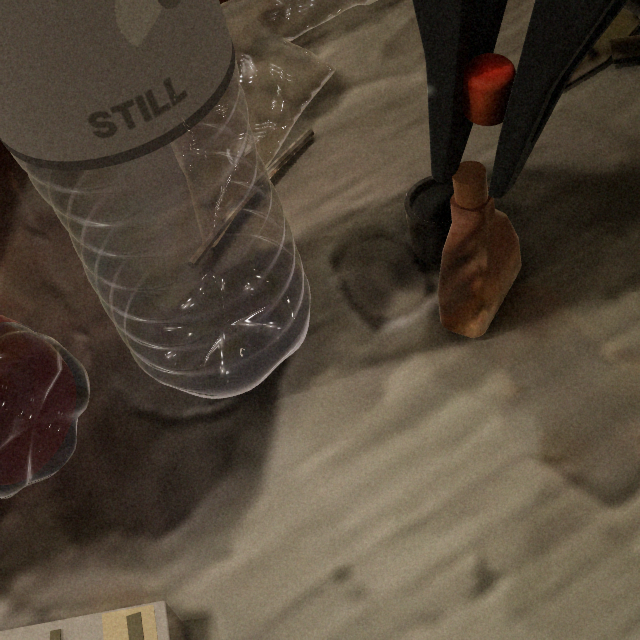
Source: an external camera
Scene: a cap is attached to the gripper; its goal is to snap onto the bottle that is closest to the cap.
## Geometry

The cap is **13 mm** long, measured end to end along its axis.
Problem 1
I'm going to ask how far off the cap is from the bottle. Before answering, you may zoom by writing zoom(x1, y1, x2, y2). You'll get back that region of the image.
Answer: zoom(330, 0, 600, 270)
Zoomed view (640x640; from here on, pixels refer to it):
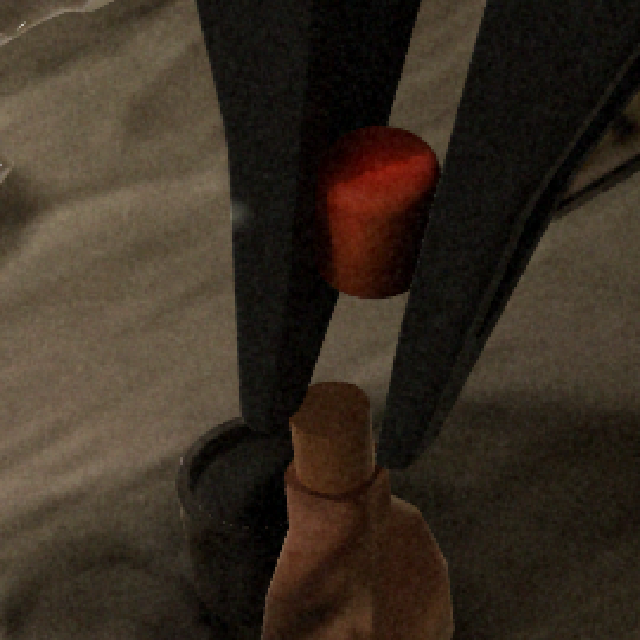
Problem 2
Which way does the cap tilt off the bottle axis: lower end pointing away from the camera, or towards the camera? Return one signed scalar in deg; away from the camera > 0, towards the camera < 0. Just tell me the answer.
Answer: 8
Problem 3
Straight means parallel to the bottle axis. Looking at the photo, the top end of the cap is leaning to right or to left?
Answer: right
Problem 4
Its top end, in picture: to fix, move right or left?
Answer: left
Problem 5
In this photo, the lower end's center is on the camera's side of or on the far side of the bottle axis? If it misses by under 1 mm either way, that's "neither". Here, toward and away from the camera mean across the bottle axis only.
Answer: camera's side
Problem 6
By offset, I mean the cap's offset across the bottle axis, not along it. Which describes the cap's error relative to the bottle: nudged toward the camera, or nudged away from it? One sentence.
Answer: It's nudged toward the camera.
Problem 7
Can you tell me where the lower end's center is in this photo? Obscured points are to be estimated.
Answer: [374, 258]
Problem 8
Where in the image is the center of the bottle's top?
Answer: [329, 408]
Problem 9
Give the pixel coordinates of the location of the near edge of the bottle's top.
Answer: [331, 437]
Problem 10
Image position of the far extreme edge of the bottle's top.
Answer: [327, 380]
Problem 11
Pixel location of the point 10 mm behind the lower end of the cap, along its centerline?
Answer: [377, 188]
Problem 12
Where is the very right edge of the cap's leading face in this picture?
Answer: [436, 254]
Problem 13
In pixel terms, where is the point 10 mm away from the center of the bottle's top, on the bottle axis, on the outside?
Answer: [322, 343]
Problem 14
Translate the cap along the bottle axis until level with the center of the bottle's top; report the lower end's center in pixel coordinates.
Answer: [389, 453]
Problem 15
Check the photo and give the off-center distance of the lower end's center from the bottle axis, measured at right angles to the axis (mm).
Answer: 10.4 mm
